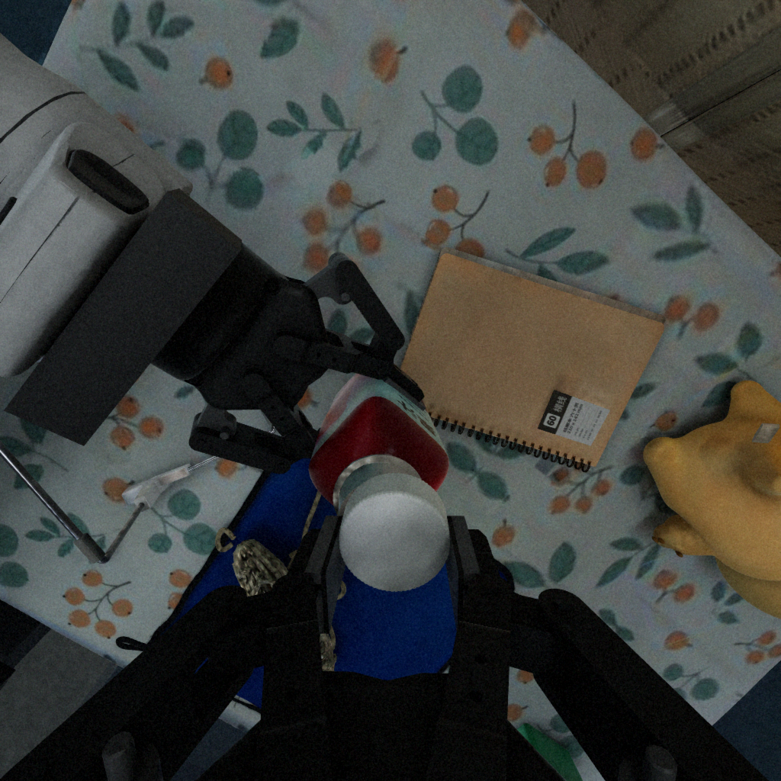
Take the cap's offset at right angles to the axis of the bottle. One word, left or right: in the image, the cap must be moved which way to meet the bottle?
left
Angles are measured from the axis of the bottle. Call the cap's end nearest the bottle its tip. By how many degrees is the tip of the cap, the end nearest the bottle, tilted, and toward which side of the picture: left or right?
3.4° to the right
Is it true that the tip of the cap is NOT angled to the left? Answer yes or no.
yes
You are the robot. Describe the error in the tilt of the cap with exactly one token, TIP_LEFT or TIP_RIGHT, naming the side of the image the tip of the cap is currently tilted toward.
TIP_RIGHT
